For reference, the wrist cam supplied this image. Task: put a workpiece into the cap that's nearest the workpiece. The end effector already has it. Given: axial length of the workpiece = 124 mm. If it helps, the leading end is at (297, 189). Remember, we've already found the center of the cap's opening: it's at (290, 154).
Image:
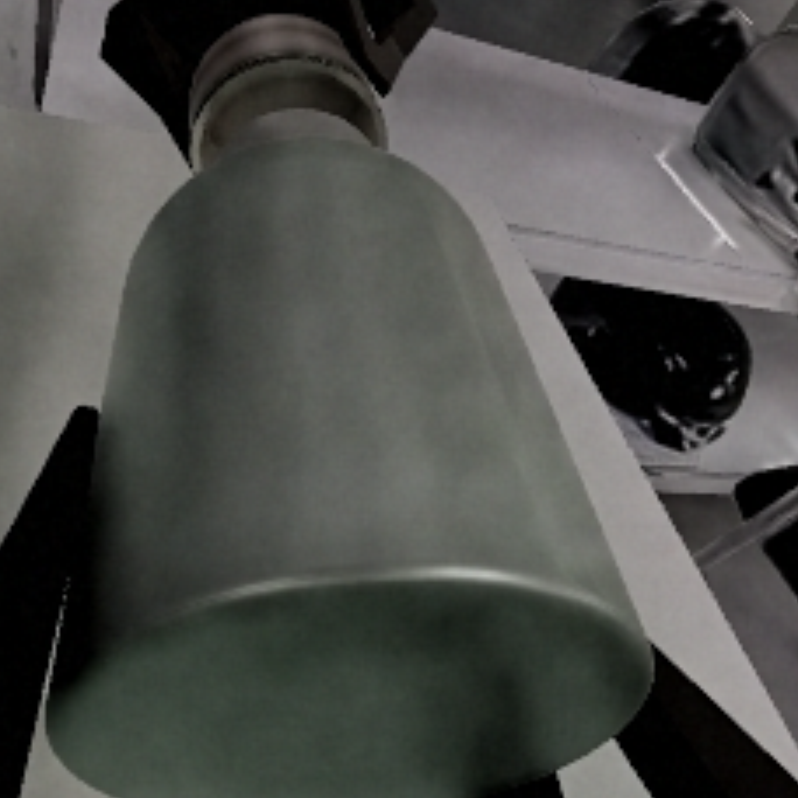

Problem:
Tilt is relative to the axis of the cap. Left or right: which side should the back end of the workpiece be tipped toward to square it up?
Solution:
Right

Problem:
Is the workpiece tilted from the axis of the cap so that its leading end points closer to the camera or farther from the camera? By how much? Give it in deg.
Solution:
farther, 3 degrees

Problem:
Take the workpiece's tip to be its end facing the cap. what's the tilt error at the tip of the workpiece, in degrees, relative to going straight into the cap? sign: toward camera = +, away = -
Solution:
-3°
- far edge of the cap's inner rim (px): (304, 225)
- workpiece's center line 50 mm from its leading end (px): (311, 325)
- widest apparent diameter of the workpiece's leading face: 172 px
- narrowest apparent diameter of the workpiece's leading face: 149 px
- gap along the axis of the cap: 16 mm
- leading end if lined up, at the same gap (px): (297, 190)
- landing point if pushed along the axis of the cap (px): (290, 153)
